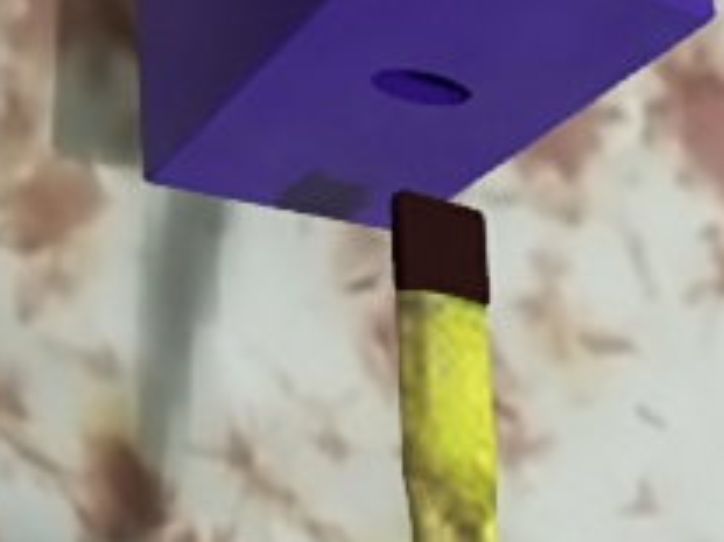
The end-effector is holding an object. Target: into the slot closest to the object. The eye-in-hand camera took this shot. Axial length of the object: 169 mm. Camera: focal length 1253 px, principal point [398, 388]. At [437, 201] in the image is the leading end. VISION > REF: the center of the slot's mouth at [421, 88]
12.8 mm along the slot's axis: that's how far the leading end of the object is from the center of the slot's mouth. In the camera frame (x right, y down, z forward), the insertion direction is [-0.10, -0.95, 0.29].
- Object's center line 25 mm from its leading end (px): [450, 465]
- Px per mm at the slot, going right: 10.4
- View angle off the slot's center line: 60 degrees
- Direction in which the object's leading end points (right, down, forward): [-0.04, -0.95, 0.31]
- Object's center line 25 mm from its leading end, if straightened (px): [469, 465]
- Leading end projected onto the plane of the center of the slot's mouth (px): [422, 79]
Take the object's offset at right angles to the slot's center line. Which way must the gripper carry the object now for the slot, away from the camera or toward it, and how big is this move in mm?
Away from the camera, 1.6 mm.
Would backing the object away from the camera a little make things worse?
No
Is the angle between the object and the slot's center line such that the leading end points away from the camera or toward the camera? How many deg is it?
Away, 1 degree
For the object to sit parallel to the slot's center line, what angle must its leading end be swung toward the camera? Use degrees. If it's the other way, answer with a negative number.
+1
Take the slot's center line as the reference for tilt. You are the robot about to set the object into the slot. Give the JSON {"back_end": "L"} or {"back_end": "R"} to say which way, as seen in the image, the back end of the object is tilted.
{"back_end": "L"}
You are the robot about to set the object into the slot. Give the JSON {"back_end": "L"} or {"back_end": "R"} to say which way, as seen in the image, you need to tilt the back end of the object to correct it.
{"back_end": "R"}
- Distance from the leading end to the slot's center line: 1.6 mm
